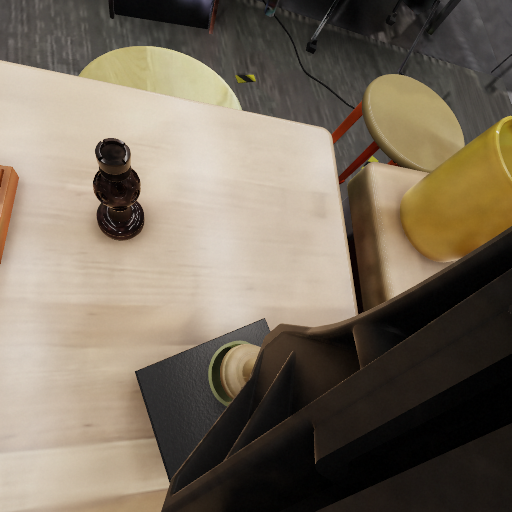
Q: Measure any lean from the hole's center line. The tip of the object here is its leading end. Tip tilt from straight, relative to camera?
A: 9° toward the camera.
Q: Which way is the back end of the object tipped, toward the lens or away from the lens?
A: Away from the lens
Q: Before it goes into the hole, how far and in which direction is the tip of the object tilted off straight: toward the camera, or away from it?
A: 9° toward the camera
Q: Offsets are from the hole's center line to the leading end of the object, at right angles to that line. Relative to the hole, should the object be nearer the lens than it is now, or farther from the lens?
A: Nearer
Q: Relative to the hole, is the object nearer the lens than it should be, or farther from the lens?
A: Farther
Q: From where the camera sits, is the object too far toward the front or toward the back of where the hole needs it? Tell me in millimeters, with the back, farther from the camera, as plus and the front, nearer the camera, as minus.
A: +1.6 mm
